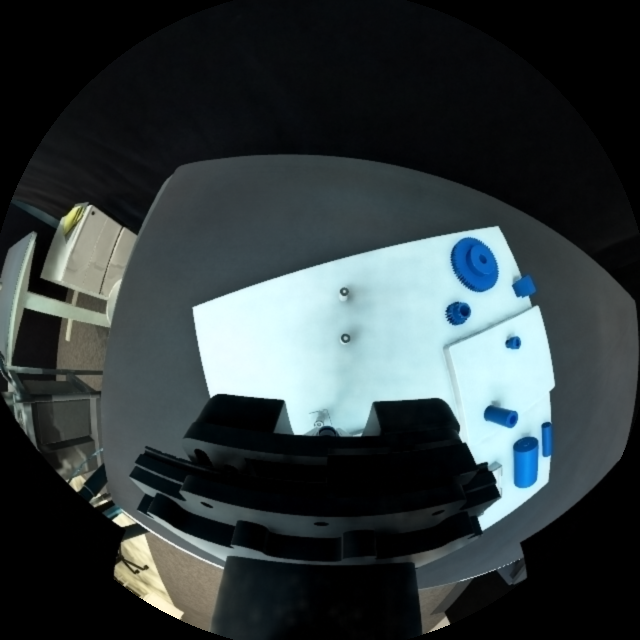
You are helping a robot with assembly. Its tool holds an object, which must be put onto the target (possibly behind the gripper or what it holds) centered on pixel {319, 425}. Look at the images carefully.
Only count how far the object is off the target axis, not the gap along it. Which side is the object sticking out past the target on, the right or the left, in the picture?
right

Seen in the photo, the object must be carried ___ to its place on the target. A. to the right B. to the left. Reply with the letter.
B
